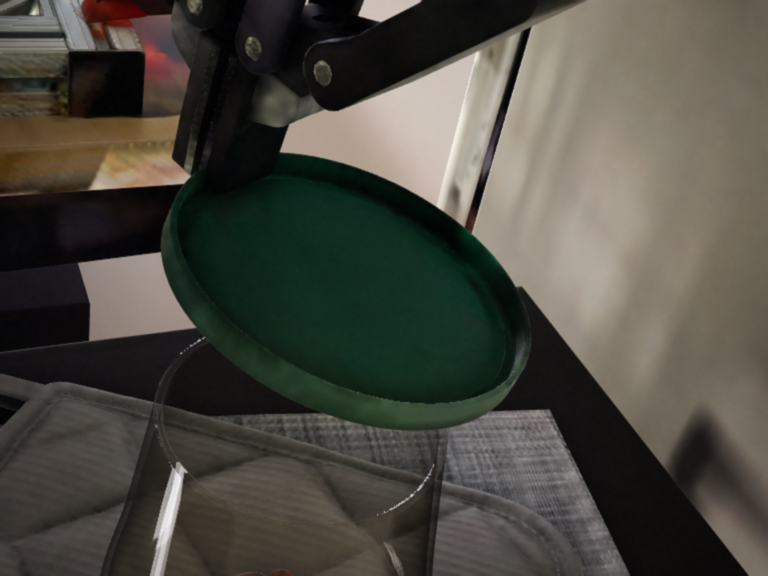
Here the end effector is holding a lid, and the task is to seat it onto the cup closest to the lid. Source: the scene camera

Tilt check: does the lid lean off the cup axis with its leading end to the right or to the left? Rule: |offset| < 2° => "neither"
Left

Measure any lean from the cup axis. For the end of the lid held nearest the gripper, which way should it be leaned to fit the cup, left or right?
left

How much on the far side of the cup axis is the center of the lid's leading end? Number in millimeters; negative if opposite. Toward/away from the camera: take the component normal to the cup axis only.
19.9

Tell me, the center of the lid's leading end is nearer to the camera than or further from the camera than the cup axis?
Further

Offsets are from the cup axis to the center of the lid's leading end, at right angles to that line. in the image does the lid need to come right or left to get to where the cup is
left

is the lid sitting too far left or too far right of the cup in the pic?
too far right

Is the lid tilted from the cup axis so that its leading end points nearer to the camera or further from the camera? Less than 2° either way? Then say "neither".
Nearer

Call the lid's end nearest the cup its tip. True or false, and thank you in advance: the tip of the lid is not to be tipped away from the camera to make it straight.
False
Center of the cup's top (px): [303, 413]
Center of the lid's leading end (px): [348, 288]
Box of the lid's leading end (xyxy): [160, 172, 518, 430]
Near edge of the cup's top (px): [279, 528]
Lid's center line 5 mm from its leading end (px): [356, 272]
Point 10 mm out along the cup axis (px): [310, 382]
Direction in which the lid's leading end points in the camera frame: [-0.40, 0.74, 0.54]
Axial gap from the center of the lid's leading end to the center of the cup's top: 23.7 mm
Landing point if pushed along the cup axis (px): [332, 361]
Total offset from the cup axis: 20.3 mm
